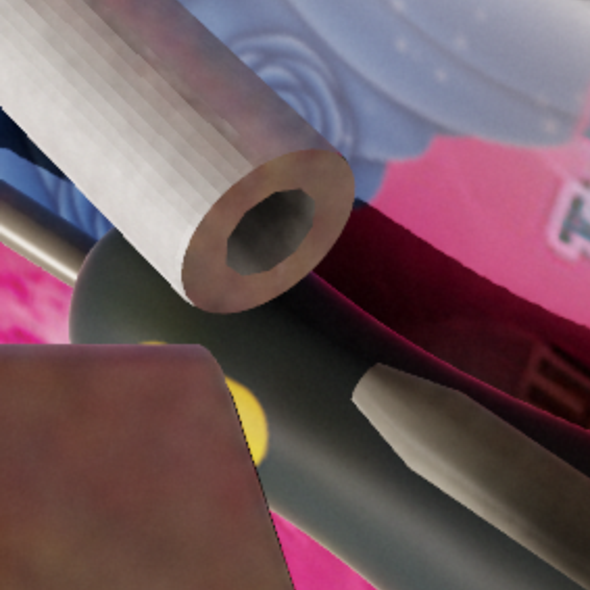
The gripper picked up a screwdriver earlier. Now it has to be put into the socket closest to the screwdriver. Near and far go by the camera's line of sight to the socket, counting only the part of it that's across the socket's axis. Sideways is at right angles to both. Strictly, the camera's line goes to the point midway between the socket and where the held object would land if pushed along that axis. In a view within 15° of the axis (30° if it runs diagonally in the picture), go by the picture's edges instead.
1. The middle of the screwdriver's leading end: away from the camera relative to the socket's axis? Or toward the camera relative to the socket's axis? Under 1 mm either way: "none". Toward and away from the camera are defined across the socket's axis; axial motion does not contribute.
Toward
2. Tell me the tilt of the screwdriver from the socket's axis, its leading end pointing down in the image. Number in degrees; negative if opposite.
9.9
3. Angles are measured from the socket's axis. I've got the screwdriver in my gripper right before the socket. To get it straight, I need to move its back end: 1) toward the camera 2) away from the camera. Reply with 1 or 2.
1
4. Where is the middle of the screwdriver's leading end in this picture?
(366, 382)
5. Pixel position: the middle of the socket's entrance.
(271, 232)
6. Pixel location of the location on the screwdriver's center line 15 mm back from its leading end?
(543, 503)
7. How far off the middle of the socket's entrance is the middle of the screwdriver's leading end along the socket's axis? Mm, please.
23.0 mm
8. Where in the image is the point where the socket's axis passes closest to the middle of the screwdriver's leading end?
(454, 413)
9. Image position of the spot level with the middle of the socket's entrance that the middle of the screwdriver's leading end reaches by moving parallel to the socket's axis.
(172, 186)
